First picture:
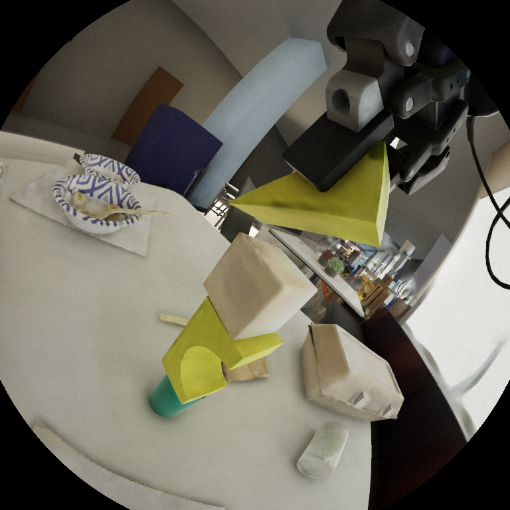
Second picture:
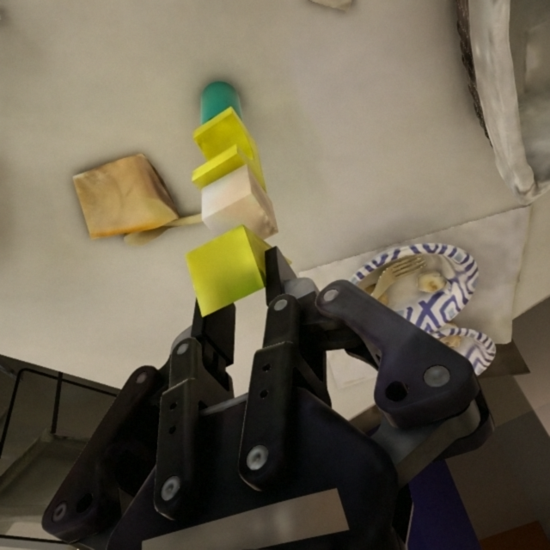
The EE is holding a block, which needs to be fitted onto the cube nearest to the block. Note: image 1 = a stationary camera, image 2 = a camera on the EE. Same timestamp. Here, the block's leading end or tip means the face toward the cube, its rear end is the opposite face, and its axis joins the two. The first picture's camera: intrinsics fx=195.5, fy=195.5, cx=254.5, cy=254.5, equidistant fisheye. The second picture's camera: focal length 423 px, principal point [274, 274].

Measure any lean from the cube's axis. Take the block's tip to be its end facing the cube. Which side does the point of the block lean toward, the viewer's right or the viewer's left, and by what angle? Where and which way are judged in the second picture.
The viewer's left, 11°

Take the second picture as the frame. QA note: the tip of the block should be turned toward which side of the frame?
Right

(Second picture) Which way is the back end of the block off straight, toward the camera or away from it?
Away from the camera, by 24°.

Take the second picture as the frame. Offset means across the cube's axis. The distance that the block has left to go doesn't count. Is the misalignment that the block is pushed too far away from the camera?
Yes

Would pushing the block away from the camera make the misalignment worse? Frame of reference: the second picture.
Yes

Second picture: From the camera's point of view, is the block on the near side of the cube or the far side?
The far side.
